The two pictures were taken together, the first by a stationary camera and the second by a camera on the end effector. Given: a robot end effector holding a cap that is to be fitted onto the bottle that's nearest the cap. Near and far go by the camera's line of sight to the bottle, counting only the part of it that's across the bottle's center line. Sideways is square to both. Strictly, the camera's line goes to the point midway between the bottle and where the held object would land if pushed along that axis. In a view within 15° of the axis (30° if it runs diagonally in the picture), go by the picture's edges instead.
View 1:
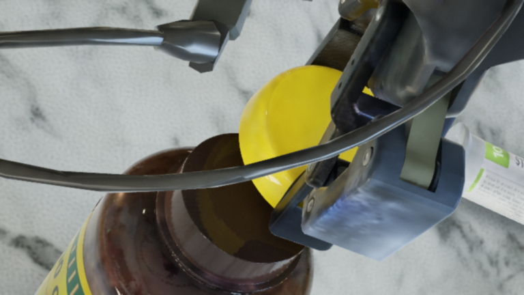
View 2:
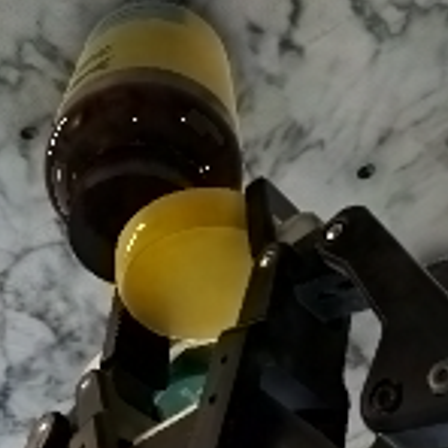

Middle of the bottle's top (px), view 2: (138, 235)
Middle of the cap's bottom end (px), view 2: (202, 255)
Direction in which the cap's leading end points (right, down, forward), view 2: [-0.07, -0.64, 0.77]
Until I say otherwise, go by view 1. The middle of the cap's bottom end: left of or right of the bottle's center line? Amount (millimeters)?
Right, 7.3 mm
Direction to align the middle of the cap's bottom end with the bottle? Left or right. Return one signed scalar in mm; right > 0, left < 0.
-7.3
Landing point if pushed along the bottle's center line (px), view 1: (298, 173)
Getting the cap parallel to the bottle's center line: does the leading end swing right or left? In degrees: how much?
Right, 7°
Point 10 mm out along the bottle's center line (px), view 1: (262, 182)
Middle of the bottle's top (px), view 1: (250, 196)
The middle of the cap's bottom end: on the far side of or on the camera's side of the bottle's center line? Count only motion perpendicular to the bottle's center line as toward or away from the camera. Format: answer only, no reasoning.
Far side
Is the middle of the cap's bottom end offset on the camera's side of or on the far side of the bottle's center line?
Far side
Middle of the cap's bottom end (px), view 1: (312, 155)
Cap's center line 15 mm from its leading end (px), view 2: (206, 288)
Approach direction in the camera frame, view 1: [-0.39, 0.49, 0.78]
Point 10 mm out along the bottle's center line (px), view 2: (136, 253)
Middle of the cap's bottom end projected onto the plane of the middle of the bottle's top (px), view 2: (201, 233)
